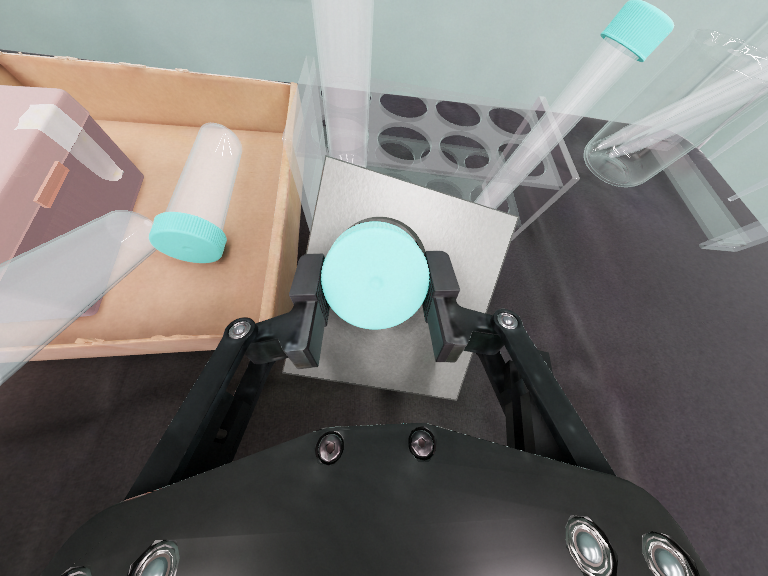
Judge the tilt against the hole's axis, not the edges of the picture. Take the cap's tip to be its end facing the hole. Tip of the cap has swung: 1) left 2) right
2

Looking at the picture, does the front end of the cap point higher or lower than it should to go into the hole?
higher

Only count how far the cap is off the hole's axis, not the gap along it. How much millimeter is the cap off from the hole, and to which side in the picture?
3.1 mm to the left

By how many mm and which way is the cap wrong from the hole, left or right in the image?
3.1 mm left

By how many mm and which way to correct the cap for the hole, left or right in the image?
3.1 mm right
